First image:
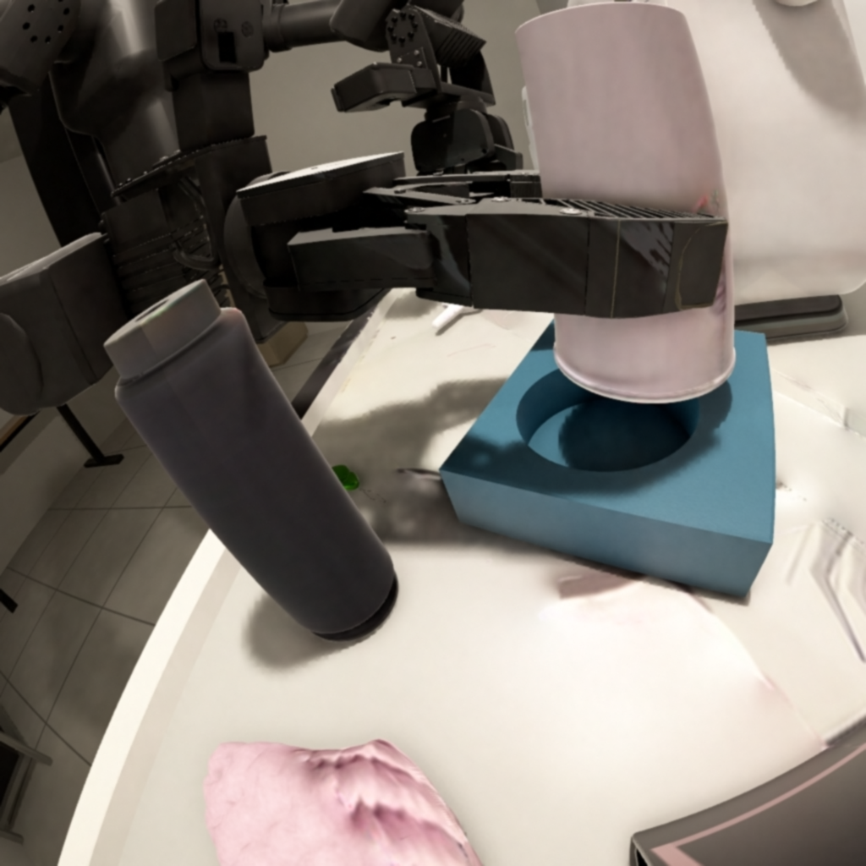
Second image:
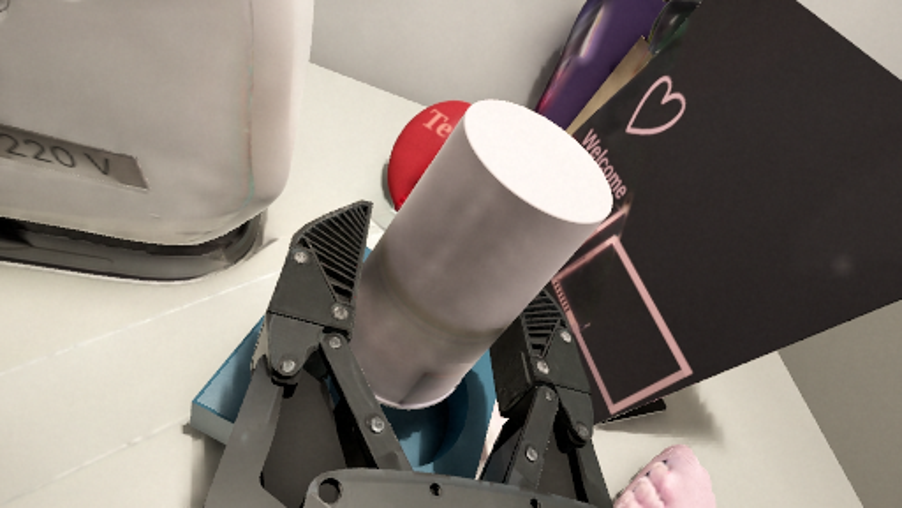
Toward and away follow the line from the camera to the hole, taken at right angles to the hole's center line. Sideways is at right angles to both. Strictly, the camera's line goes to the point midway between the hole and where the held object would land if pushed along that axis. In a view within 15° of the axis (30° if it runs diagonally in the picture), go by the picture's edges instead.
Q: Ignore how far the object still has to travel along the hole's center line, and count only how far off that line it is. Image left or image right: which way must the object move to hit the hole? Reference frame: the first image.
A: Image left
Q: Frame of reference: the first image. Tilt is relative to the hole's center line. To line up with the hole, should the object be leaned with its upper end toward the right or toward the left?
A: Its upper end should be leaned toward the left.
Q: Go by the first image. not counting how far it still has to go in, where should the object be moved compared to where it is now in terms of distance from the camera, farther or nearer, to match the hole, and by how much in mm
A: nearer, 11.3 mm
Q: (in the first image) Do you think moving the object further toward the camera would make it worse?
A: No
